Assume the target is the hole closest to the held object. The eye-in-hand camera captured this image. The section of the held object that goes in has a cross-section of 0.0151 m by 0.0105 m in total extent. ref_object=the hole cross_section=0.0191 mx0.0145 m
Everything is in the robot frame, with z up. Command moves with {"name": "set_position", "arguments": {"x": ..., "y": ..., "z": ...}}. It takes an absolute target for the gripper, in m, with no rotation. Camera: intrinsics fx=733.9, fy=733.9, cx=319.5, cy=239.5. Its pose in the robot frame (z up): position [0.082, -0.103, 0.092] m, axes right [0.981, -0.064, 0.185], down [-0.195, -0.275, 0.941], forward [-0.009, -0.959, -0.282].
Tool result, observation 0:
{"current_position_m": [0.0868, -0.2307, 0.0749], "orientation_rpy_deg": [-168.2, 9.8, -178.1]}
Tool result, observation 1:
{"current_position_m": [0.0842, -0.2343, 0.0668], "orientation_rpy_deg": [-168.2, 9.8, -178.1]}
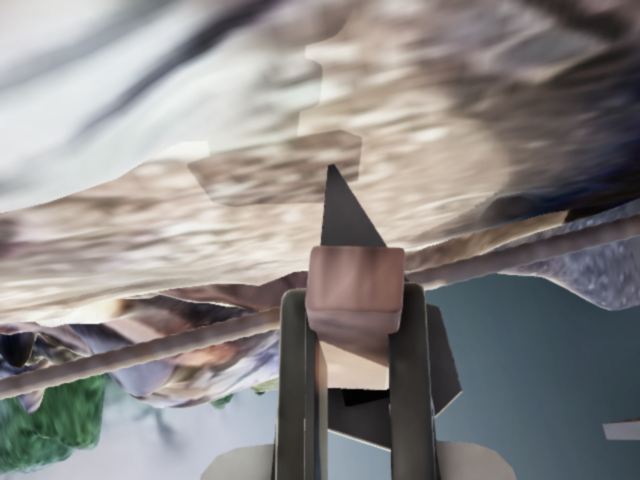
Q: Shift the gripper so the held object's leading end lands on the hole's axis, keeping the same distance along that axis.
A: {"name": "set_position", "arguments": {"x": 0.0891, "y": -0.2343, "z": 0.0671}}

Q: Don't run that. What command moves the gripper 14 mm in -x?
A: {"name": "set_position", "arguments": {"x": 0.0702, "y": -0.2343, "z": 0.0668}}

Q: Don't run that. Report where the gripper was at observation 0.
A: [0.0868, -0.2307, 0.0749]
